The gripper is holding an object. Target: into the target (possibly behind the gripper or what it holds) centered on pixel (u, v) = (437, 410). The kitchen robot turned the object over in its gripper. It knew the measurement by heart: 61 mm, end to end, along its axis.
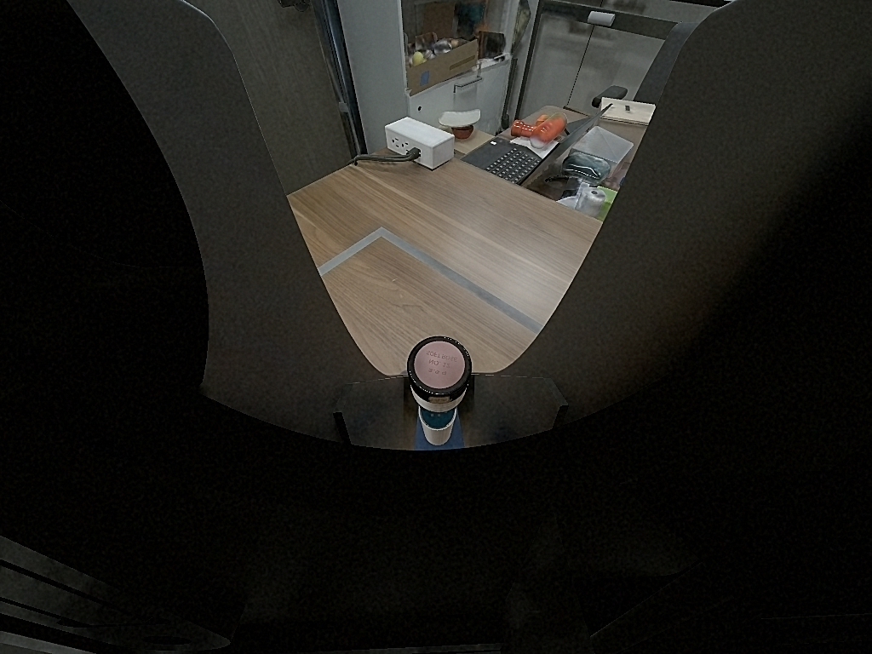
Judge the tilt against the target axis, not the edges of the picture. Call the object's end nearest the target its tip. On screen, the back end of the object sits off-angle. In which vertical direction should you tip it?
Up
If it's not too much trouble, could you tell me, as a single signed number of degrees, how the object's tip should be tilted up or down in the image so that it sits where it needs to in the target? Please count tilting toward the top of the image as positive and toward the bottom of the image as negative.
-2°
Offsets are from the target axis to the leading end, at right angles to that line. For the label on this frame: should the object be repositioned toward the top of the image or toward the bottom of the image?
Top
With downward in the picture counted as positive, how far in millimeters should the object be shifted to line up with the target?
-1.6 mm
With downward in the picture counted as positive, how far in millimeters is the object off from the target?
+1.6 mm
